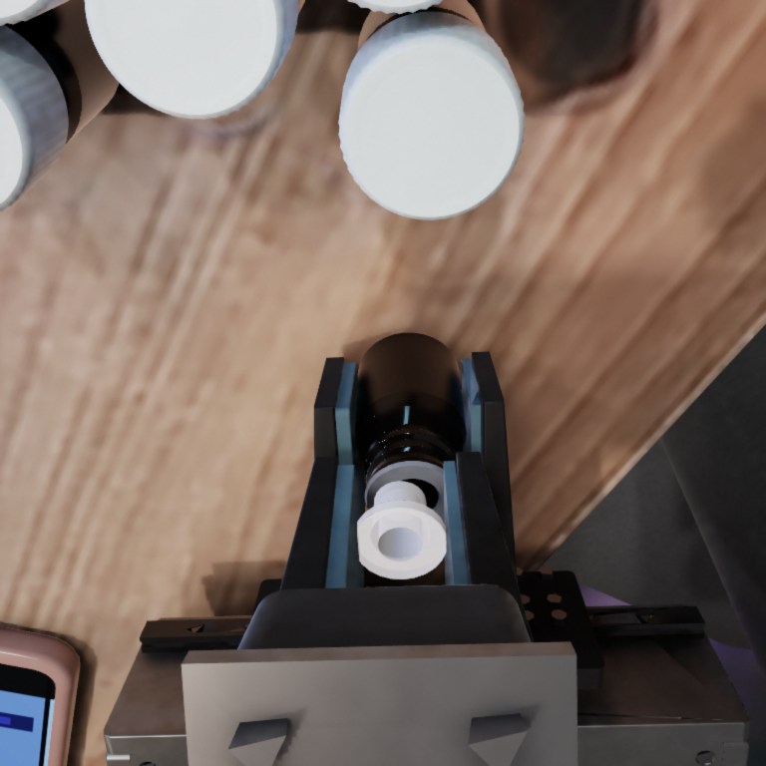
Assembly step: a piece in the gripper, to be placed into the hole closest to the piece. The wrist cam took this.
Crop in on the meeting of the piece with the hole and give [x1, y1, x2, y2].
[320, 400, 520, 600]
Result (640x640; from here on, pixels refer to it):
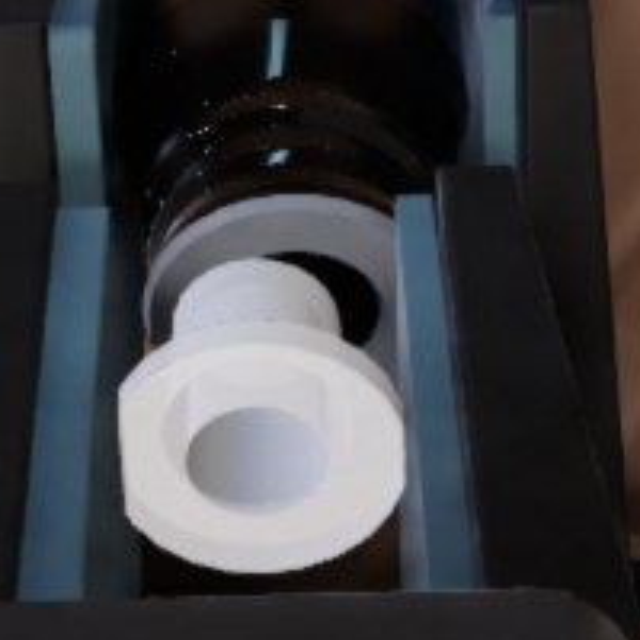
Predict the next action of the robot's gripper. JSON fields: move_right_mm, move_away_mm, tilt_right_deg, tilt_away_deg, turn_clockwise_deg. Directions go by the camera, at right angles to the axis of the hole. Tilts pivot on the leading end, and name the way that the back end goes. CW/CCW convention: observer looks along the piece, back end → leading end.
{"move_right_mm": 2.4, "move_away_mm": 4.7, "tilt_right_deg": 0, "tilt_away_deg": 5, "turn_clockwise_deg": 0}
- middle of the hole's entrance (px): (294,319)
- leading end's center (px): (256,323)
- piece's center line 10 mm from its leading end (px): (257,434)
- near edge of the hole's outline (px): (293,254)
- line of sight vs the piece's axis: 39°
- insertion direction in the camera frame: [0.01, -0.57, 0.82]
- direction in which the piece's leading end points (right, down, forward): [0.01, -0.50, 0.86]
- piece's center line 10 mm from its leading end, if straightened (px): (257,444)
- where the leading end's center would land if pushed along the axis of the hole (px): (255,264)
